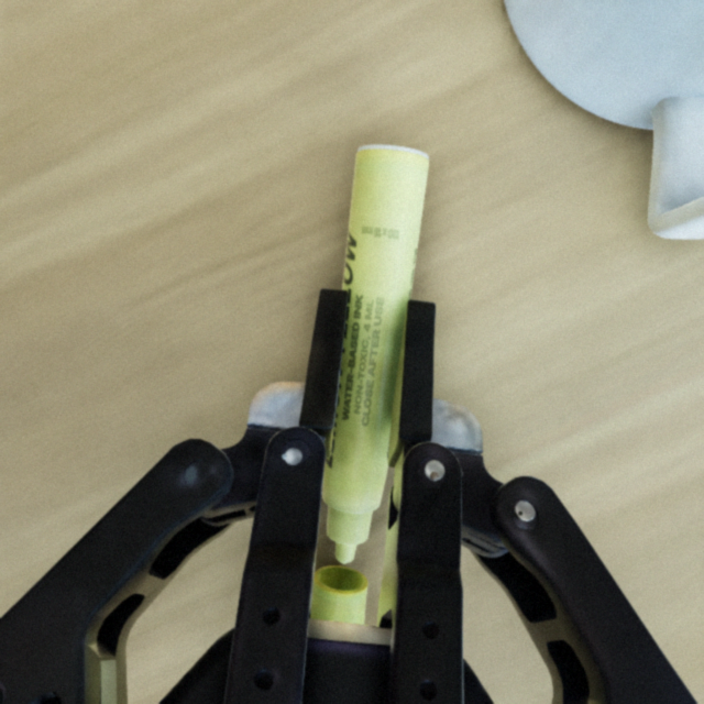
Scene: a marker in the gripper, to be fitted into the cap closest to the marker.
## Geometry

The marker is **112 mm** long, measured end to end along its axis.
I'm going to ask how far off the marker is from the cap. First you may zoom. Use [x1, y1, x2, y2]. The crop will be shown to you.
[260, 450, 470, 660]
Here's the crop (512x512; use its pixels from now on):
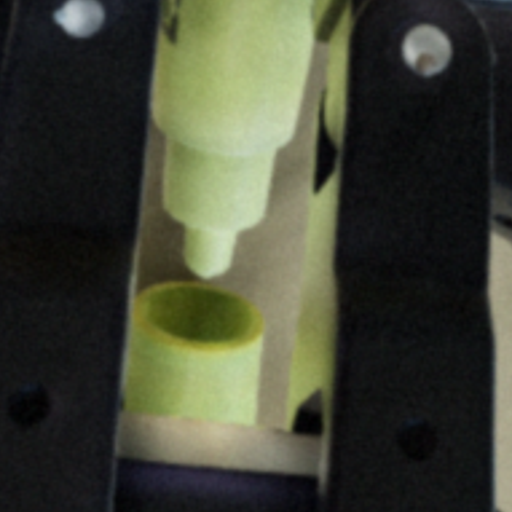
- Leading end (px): (204, 278)
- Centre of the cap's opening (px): (198, 313)
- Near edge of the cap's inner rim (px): (194, 341)
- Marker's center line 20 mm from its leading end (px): (224, 116)
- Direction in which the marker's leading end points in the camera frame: [-0.11, 0.98, 0.16]
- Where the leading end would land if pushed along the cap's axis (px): (198, 322)
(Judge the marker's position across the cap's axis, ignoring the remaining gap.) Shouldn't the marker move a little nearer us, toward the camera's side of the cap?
No
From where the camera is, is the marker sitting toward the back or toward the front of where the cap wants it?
front
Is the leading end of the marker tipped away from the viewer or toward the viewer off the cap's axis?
Away
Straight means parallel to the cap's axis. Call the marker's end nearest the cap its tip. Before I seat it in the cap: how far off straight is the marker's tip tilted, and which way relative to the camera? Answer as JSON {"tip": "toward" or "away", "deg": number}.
{"tip": "away", "deg": 4.4}
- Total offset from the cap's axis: 2 mm
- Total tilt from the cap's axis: 4.6 degrees
